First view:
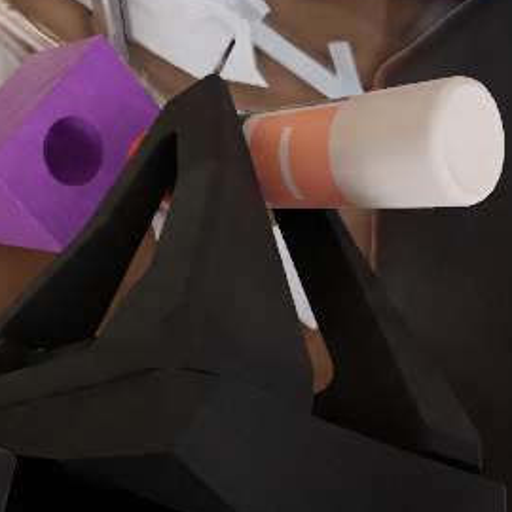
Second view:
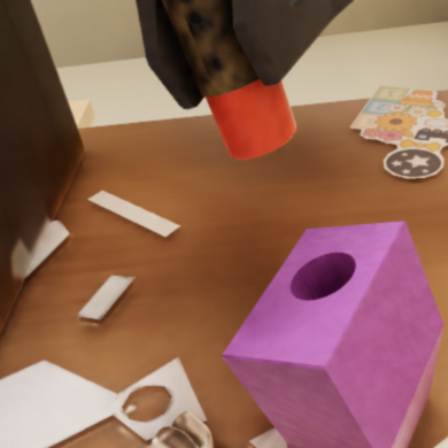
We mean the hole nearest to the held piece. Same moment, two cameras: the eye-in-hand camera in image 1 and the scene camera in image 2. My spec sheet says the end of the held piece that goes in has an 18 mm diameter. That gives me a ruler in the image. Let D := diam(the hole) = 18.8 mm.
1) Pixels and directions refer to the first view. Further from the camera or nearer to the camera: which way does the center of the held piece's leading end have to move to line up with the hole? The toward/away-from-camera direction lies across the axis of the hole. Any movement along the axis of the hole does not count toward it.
Further
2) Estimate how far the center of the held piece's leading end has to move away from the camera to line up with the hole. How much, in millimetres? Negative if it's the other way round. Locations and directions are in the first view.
2.5
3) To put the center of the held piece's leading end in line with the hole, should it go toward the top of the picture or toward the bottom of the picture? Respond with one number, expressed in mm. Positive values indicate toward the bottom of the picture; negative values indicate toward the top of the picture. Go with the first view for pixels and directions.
-4.7
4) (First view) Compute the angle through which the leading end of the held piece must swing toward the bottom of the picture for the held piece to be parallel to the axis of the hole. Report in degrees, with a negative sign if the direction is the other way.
0
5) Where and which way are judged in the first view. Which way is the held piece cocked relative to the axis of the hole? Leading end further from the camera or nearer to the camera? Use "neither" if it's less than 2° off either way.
Further
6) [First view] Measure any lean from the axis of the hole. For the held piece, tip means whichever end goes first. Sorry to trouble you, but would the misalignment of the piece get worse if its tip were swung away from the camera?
Yes
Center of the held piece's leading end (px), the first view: (157, 165)
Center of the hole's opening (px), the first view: (74, 151)
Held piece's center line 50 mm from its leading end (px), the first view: (316, 155)
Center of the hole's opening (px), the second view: (322, 275)
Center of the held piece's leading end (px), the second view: (263, 142)
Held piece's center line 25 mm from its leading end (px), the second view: (221, 29)
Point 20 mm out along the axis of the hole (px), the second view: (291, 215)
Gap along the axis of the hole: 37.5 mm
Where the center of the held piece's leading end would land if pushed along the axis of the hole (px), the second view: (324, 263)
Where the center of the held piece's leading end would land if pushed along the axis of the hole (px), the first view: (67, 169)
